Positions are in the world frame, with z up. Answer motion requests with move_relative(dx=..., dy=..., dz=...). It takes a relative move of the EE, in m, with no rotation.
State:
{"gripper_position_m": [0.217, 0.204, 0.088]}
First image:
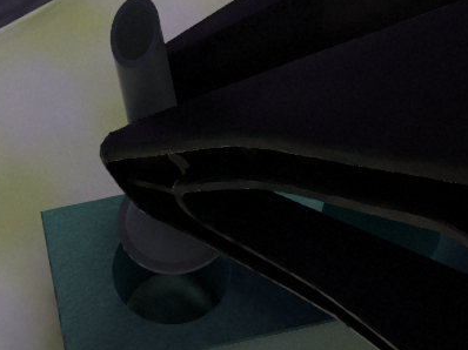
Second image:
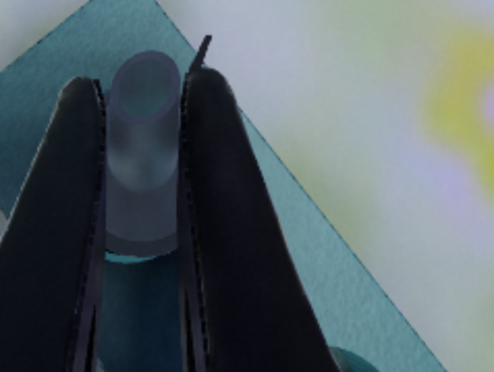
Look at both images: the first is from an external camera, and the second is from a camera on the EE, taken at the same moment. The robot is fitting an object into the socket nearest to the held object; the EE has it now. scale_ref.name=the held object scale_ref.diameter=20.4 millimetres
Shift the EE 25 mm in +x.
move_relative(dx=0.025, dy=0.000, dz=0.000)
